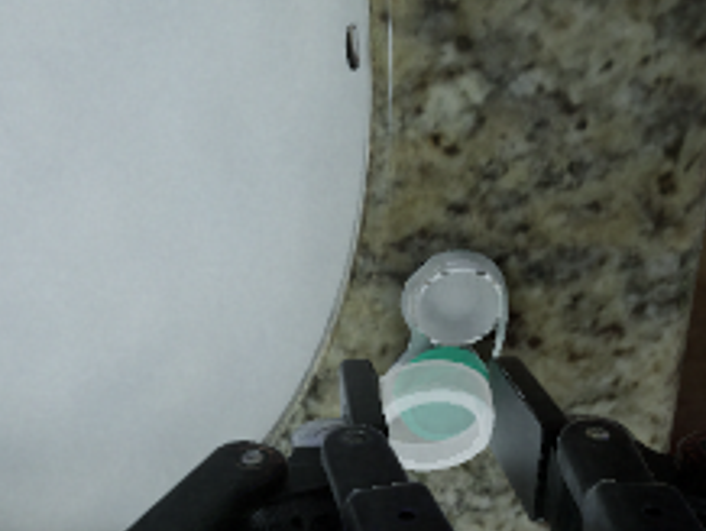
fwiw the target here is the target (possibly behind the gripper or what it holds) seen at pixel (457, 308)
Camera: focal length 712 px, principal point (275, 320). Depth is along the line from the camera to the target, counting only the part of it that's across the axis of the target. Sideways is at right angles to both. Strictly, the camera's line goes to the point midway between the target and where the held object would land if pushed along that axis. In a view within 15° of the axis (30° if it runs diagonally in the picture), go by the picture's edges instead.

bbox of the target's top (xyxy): [411, 268, 503, 347]
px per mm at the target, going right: 3.5
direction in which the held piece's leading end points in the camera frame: [0.00, -0.66, 0.75]

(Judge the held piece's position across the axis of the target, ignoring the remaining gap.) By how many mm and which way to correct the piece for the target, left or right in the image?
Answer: 16.4 mm right
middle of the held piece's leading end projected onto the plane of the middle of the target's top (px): (400, 315)
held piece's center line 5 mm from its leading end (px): (429, 421)
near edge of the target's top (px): (444, 271)
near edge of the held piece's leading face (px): (407, 363)
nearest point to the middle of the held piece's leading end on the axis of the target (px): (496, 398)
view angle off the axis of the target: 33°
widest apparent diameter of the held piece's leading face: 131 px
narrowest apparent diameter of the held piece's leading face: 85 px

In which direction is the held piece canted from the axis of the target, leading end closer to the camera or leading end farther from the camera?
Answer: closer

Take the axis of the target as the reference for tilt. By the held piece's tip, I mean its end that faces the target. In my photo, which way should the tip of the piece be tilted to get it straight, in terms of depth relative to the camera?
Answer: Away from the camera
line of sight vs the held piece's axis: 49°
